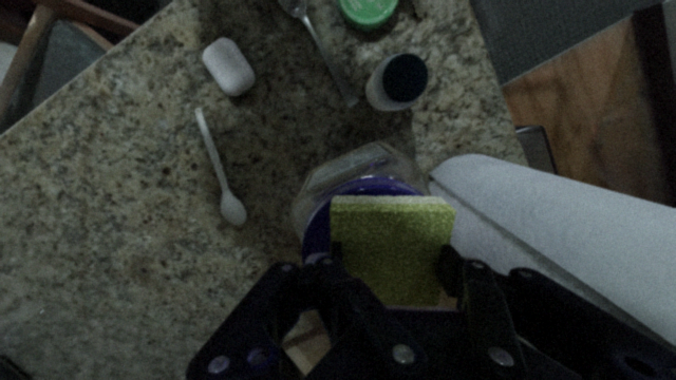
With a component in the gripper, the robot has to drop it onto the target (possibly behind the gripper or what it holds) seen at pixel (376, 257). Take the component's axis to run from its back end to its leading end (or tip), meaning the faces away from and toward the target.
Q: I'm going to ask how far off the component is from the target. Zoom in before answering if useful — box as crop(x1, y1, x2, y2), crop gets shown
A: crop(270, 100, 550, 380)
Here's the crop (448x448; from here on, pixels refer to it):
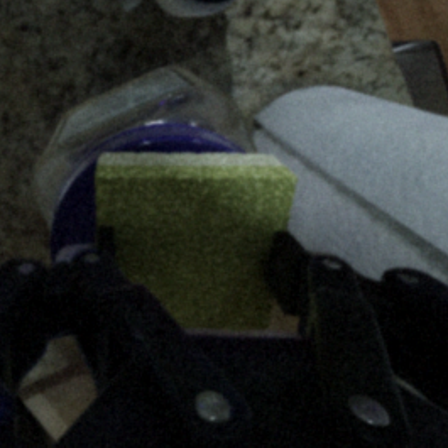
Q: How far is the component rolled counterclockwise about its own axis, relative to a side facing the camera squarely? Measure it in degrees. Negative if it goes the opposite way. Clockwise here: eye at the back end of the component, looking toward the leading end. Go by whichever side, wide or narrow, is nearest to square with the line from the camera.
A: -13
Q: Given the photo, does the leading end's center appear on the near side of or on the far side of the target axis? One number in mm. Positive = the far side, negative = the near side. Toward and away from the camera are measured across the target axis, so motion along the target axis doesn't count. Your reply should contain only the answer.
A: +0.9
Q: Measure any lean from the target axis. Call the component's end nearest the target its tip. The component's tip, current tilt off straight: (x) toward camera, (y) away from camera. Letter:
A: x
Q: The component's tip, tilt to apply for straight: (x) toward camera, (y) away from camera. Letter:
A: y
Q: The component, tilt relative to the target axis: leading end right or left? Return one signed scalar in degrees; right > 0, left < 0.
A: +2
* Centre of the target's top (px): (169, 252)
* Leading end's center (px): (175, 269)
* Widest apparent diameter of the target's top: 238 px
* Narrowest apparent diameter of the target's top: 207 px
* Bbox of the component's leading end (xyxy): [96, 151, 275, 362]
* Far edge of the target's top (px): (192, 345)
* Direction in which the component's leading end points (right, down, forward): [0.02, -0.39, 0.92]
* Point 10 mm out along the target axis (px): (172, 264)
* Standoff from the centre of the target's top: 12.8 mm
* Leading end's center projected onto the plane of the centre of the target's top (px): (171, 253)
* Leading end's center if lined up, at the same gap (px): (172, 268)
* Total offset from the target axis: 1.4 mm
